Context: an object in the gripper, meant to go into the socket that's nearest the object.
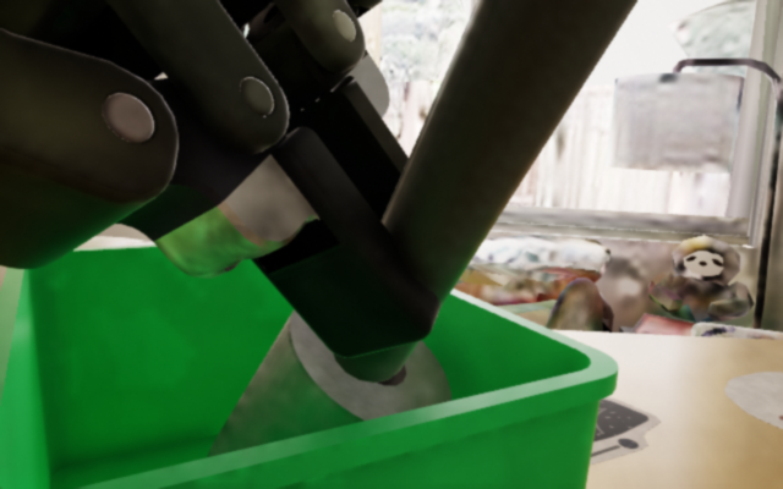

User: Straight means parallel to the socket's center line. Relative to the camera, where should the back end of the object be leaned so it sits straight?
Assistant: Away from the camera
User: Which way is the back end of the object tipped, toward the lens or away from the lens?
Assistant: Toward the lens
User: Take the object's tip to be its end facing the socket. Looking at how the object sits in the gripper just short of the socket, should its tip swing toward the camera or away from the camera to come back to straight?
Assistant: Its tip should swing 22.1° toward the camera.
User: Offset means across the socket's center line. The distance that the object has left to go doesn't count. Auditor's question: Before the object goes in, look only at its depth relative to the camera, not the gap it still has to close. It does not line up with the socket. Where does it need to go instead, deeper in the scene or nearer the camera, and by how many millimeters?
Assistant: Deeper in the scene, 10 mm
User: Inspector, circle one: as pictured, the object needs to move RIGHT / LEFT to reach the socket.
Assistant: Right
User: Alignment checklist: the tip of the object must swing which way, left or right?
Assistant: left
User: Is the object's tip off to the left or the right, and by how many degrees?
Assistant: The right, 3.8°
